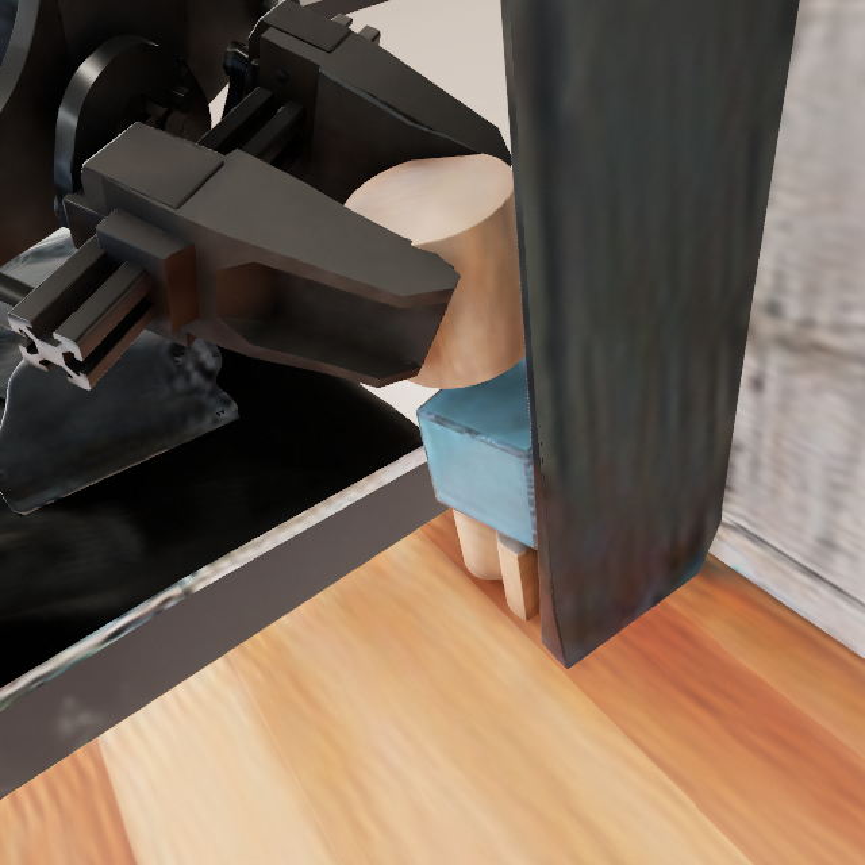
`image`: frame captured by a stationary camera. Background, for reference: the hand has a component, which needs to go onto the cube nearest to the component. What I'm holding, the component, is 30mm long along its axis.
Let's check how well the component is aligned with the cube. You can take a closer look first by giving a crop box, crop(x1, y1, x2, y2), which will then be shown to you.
crop(260, 150, 710, 600)
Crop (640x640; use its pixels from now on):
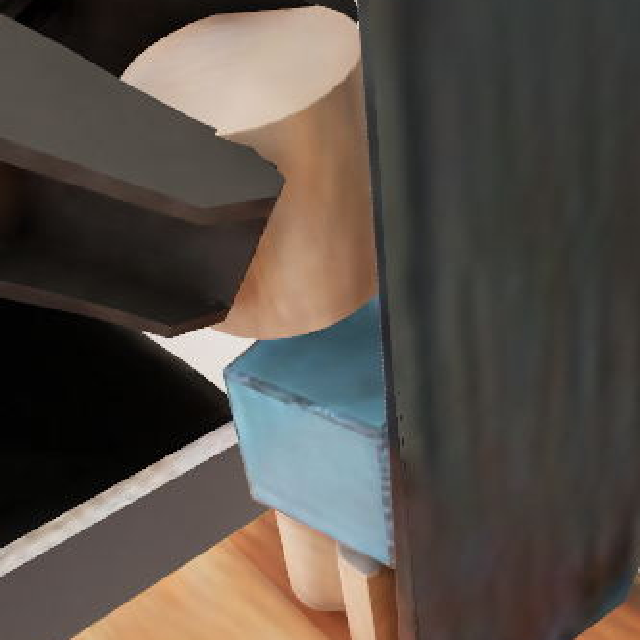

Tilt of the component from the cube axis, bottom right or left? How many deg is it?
right, 3°

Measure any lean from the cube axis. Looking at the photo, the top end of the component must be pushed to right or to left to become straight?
right

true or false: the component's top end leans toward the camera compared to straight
true

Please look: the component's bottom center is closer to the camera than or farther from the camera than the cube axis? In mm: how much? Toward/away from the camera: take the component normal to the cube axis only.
closer, 2.7 mm

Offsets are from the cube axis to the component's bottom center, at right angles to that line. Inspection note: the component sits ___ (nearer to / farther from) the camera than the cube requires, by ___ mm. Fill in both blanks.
Nearer to, 2.7 mm
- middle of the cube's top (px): [357, 342]
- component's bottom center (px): [287, 265]
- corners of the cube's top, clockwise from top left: [215, 369], [336, 264], [501, 314], [384, 438]
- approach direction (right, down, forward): [0.17, 0.75, 0.64]
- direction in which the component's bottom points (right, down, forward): [0.23, 0.68, 0.70]
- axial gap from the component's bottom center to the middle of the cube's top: 16.7 mm
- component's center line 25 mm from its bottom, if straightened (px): [257, 90]
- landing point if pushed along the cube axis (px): [303, 361]
